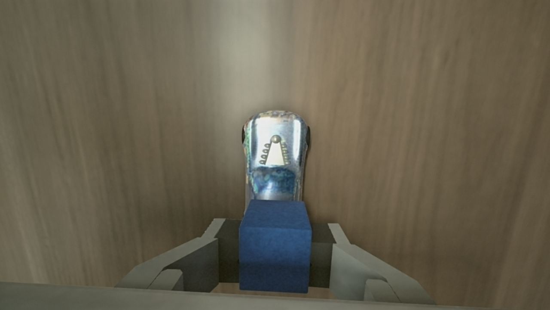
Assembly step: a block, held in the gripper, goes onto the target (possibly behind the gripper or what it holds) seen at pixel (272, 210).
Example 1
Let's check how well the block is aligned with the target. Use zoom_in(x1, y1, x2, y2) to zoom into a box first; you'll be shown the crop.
zoom_in(190, 150, 310, 270)
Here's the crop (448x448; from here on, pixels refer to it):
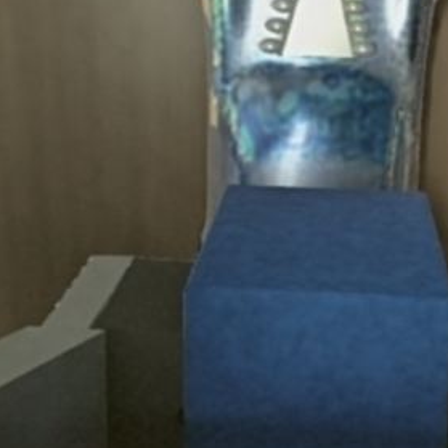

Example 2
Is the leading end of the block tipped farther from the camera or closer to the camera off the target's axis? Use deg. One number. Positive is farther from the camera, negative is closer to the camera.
2

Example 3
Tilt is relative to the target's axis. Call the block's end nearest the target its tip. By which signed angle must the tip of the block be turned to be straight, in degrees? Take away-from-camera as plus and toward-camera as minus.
-2°

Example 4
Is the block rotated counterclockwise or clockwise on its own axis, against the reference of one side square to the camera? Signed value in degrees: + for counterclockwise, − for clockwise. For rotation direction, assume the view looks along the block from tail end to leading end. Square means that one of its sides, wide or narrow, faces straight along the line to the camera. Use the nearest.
1

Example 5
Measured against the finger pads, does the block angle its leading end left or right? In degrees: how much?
0°

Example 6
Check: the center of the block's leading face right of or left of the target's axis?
right

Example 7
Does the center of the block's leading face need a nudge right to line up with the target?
no

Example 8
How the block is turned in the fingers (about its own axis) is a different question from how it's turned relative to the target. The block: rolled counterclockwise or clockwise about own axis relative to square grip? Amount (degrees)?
0°

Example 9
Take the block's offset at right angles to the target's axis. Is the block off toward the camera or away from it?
away

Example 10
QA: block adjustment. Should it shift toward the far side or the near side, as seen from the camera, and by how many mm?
Near side, 6.0 mm
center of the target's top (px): [309, 227]
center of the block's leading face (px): [322, 279]
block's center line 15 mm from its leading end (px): [318, 352]
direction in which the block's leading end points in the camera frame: [0.03, -0.17, 0.98]
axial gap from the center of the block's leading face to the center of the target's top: 1.8 mm
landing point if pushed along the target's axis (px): [323, 271]
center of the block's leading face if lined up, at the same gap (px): [308, 234]
